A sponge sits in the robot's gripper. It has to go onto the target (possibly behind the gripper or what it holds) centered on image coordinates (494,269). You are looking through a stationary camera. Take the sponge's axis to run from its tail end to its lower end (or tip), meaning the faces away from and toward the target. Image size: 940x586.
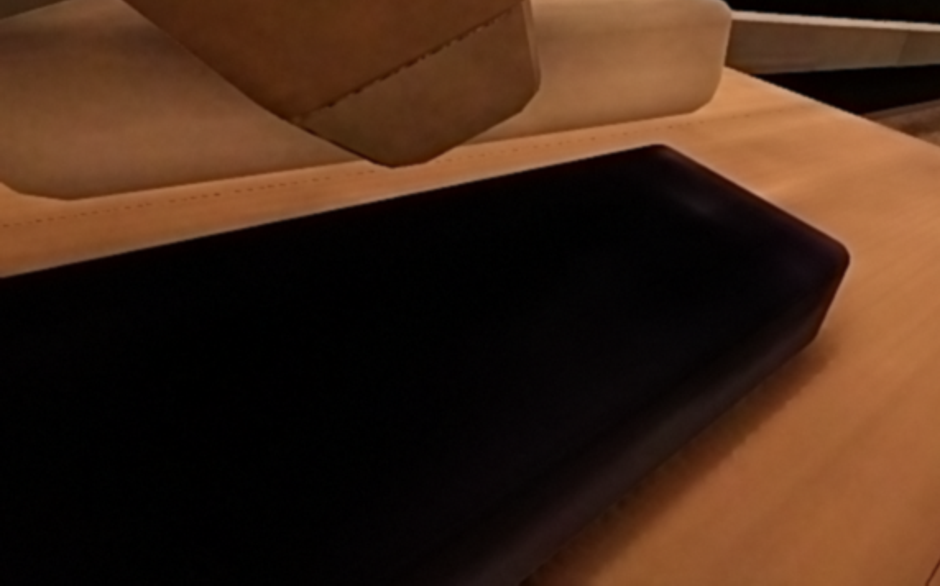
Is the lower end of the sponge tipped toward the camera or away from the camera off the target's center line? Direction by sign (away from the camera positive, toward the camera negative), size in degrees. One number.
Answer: 2
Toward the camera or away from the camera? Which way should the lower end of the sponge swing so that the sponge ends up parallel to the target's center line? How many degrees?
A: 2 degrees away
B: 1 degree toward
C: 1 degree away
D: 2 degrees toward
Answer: D
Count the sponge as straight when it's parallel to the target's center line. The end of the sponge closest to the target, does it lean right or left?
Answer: It leans right.
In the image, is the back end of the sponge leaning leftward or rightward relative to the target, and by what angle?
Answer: Leftward, 8°
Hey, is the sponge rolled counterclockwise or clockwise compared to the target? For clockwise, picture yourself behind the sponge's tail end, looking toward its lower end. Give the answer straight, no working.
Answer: clockwise
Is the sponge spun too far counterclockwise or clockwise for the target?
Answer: Clockwise
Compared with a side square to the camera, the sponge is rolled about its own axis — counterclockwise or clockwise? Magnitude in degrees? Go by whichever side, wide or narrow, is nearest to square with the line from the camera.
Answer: 2 degrees clockwise
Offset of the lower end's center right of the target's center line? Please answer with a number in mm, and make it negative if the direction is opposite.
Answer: -8.9
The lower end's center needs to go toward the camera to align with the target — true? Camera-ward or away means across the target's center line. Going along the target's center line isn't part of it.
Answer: yes
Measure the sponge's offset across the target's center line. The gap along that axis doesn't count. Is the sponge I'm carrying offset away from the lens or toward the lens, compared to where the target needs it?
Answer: It's offset away from the lens.
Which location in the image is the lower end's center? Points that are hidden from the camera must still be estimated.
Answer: (437, 94)
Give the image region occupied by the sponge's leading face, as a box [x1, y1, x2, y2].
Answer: [53, 42, 704, 212]
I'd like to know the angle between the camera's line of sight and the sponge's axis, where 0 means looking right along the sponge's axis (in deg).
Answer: 71
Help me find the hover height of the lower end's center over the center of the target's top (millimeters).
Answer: 15.7
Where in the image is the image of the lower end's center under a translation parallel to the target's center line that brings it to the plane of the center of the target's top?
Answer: (440, 165)
